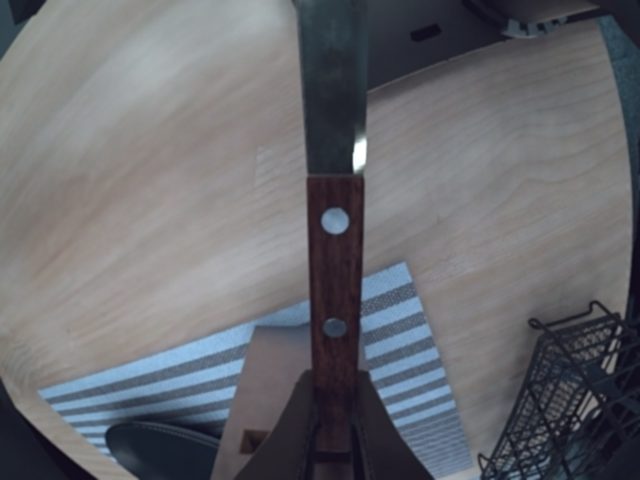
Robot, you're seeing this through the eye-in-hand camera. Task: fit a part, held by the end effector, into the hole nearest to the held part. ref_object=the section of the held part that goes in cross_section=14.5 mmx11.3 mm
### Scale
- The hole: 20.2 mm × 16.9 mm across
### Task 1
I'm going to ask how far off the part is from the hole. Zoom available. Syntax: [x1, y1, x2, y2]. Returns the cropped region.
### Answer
[240, 300, 420, 480]
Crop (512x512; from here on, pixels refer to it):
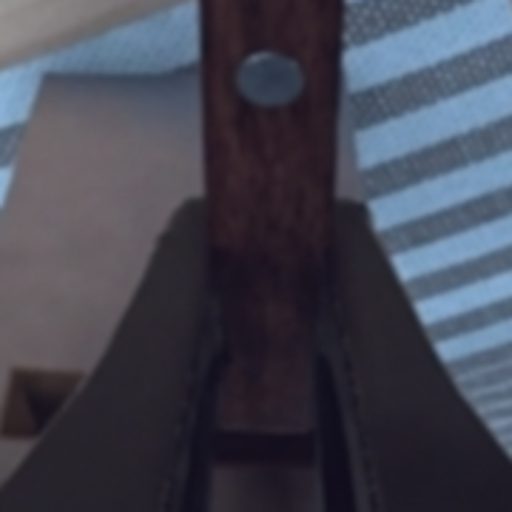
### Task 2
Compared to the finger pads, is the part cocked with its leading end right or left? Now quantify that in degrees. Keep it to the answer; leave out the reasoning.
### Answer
0°
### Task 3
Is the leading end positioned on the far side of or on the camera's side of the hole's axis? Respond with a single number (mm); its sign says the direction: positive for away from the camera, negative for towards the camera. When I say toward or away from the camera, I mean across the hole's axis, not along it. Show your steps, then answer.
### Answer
Leading end at (266, 403), hole at (268, 412)
Gap along the axis ≈ 7.4 mm
Pushed straight in, it lands at (267, 428)
Its miss has a component of 15.7 px towards the camera
Scale that way ≈ 5.76 px/mm
Offset = 15.7 / 5.76 = 2.7 mm
So: -2.7
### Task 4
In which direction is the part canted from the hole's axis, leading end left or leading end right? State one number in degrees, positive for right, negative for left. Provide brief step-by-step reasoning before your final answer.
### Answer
Leading end at (266, 403)
50 mm back along its center line: (271, 148)
If it were straight, that would be at (262, 147)
The difference has a component of 9.2 px right
At about 10.22 px/mm, that's 9.2 / 10.22 = 0.9 mm
Its rear end leans asin(0.9 / 50) = 1° that way, so its leading end points left
So: -1
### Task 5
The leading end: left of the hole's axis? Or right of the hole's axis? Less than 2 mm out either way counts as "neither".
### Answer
neither
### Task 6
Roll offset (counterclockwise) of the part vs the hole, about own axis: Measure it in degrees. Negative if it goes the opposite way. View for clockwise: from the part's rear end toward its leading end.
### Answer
-3
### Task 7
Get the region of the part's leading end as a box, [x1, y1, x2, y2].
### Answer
[213, 372, 319, 436]
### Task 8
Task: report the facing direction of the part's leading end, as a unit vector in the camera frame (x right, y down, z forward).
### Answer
[0.02, 0.92, 0.40]
